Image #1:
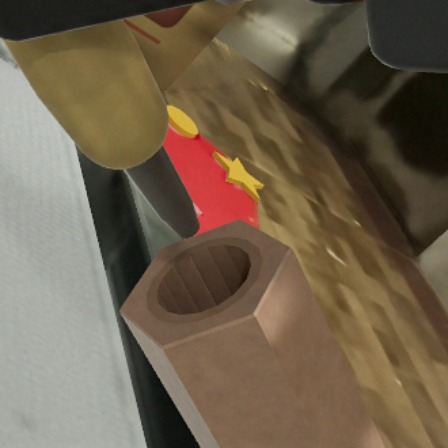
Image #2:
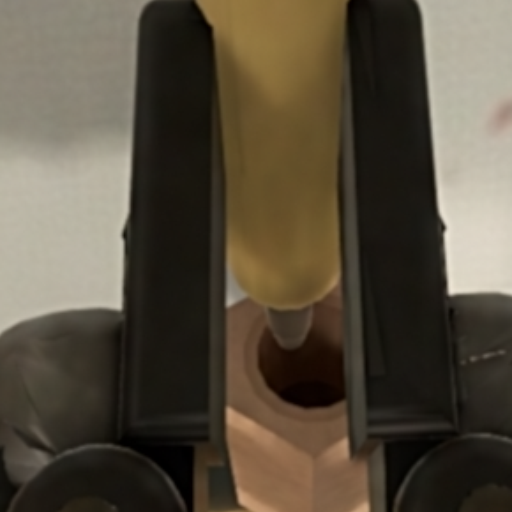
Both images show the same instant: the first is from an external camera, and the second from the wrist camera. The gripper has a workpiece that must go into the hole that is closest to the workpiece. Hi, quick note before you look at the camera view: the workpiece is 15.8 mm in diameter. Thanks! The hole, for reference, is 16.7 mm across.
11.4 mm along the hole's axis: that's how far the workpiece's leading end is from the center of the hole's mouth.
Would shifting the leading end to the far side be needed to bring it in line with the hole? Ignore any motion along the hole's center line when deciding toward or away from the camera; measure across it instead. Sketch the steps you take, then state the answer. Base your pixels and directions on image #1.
Image #1: leading end at [190, 231], hole at [203, 278]
Image #2: leading end at [290, 338], hole at [312, 354]
Let g be the gap along the axis, d the offset away from image #1's camera, and s the offset to the right in image #1
s ≈ 1.7 mm
In image #1 it looks 7.4 mm out along the axis: 0.83 g + 0.56 d = 7.4
In image #2 it looks -3.1 mm across the axis (right is positive): 0.97 d + 0.25 s = -3.1
Solving: g = 11.4 mm, d = -3.6 mm
Answer: Yes

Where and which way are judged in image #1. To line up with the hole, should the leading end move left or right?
Left

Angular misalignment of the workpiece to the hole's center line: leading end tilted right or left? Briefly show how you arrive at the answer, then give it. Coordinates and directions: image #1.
Leading end at [190, 231]
30 mm back along its center line: [93, 78]
If it were straight, that would be at [106, 71]
The difference has a component of 15.2 px left
At about 7.06 px/mm, that's 15.2 / 7.06 = 2.2 mm
Its back end leans asin(2.2 / 30) = 4° that way, so its leading end points right
Answer: Right

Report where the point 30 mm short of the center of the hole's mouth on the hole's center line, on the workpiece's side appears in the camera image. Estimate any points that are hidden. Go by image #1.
[125, 132]

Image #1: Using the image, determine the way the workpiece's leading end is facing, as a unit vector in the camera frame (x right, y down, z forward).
[0.47, 0.75, 0.47]

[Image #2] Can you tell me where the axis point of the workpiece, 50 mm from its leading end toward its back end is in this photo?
[279, 95]

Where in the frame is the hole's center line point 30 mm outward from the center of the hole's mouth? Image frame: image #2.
[314, 257]

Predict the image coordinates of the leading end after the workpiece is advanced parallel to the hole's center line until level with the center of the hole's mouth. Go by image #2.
[291, 370]

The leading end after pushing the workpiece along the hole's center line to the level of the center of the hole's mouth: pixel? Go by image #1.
[218, 285]

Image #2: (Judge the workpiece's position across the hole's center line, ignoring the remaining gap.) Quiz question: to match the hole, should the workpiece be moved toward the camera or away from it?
Away from it

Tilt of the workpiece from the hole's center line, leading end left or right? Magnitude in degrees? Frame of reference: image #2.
Right, 1°
